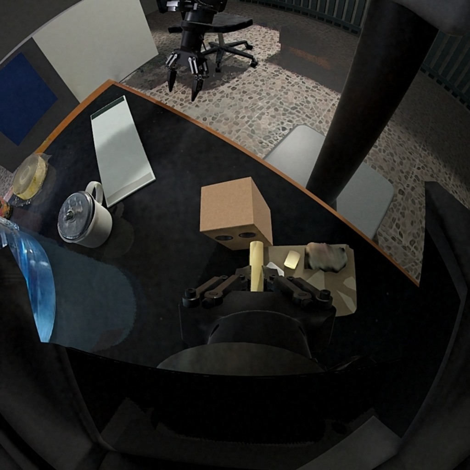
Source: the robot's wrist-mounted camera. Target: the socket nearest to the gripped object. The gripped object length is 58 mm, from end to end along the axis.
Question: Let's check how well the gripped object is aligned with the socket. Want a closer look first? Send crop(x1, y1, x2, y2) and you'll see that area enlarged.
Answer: crop(220, 210, 320, 310)
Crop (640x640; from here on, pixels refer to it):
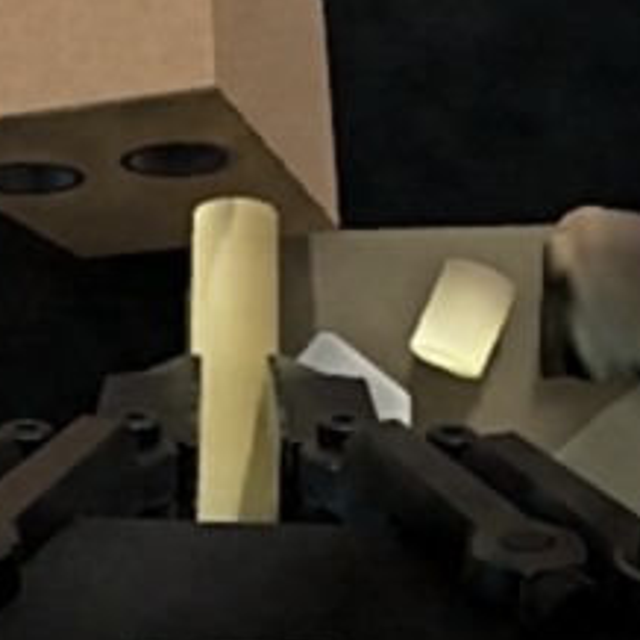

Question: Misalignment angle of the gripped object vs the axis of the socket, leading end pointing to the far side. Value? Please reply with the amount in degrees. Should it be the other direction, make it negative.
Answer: 7

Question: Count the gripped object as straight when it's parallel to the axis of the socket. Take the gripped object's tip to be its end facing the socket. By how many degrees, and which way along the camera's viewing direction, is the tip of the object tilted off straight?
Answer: 7° away from the camera

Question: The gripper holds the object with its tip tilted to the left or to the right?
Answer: The tip is tilted to the right.

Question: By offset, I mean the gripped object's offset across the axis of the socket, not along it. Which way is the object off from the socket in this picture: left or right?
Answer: right
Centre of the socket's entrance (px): (180, 160)
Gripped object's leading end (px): (235, 213)
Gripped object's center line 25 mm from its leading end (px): (234, 357)
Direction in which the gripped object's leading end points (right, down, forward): [0.04, -0.91, 0.40]
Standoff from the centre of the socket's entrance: 9.6 mm
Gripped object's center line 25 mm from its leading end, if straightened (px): (242, 361)
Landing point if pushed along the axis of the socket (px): (232, 158)
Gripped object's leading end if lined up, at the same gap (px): (182, 215)
